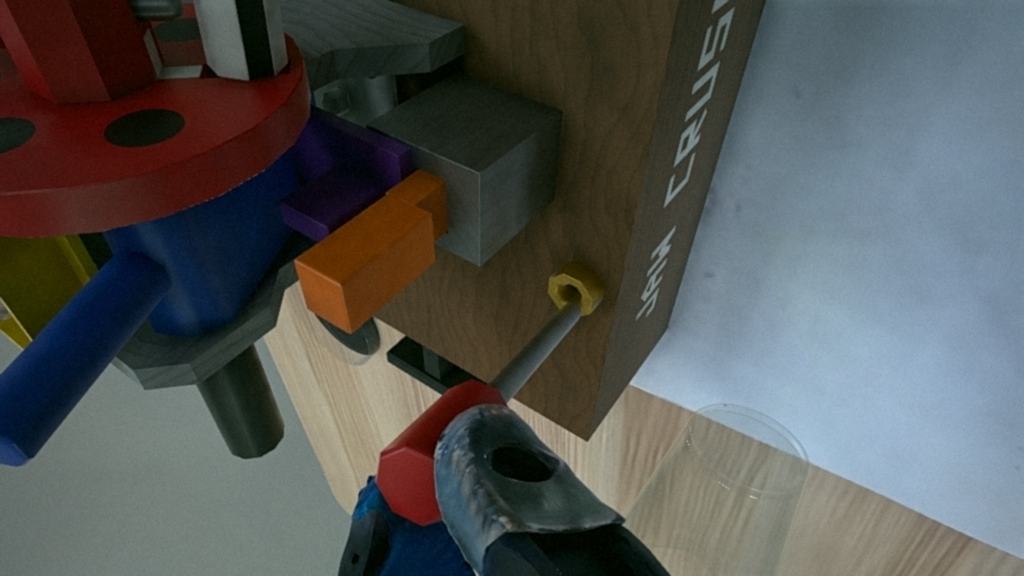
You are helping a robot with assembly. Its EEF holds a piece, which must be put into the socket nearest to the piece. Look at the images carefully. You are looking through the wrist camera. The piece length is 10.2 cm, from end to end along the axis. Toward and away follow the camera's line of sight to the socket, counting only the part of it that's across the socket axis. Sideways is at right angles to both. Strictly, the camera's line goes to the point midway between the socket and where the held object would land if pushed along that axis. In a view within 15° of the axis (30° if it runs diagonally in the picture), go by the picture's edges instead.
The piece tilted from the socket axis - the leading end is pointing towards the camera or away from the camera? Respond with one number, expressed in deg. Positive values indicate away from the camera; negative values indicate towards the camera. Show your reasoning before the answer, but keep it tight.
If it were straight, the piece would be seen about 50° from end-on
It's seen about 24° from end-on
Its back end leans 50 - 24 = 26° towards the camera, so its leading end points away from the camera
Final answer: 26
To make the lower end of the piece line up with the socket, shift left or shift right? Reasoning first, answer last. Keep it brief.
Leading end at (577, 305), socket at (569, 296)
Gap along the axis ≈ 2.9 mm
Pushed straight in, it lands at (582, 299)
Its miss has a component of 12.1 px right
Scale that way ≈ 3.18 px/mm
Offset = 12.1 / 3.18 = 3.8 mm
Final answer: left
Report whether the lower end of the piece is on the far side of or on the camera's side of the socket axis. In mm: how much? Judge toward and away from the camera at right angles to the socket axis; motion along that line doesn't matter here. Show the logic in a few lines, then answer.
Leading end at (577, 305), socket at (569, 296)
Gap along the axis ≈ 2.9 mm
Pushed straight in, it lands at (582, 299)
Its miss has a component of 5.8 px towards the camera
Scale that way ≈ 2.05 px/mm
Offset = 5.8 / 2.05 = 2.8 mm
Final answer: 2.8 mm to the camera's side
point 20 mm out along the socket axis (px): (534, 334)
